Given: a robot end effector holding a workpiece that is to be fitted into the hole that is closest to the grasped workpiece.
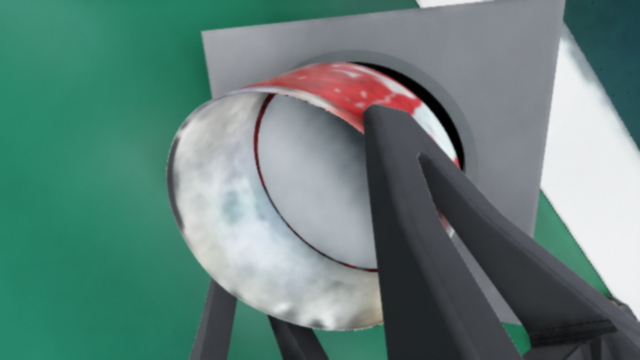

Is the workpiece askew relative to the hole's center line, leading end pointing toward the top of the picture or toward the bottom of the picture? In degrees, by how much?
Up, 7.7°
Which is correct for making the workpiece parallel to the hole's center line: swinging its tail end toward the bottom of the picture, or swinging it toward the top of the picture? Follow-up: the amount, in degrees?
Up, 7.7°
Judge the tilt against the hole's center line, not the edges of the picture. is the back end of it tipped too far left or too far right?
left
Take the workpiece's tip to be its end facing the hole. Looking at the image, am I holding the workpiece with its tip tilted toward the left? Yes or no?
No
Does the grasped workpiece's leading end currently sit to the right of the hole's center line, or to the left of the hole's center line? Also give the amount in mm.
0 mm
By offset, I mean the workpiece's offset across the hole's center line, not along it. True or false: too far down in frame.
False
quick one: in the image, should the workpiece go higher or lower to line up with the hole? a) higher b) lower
b
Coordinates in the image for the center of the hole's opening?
(351, 171)
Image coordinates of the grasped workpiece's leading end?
(344, 177)
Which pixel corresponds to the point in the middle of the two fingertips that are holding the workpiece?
(293, 185)
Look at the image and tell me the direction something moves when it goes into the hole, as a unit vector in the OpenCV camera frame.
[0.32, -0.33, 0.89]
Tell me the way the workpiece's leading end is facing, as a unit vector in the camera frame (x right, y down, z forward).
[0.52, -0.42, 0.74]
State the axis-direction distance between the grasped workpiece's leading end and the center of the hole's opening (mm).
12 mm
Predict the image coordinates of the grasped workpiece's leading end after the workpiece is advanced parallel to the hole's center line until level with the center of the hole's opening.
(352, 167)
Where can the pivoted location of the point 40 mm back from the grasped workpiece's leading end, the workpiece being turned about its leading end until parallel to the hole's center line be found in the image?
(306, 224)
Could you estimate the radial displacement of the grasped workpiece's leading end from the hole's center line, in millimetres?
2 mm
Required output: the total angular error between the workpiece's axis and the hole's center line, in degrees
15.4°
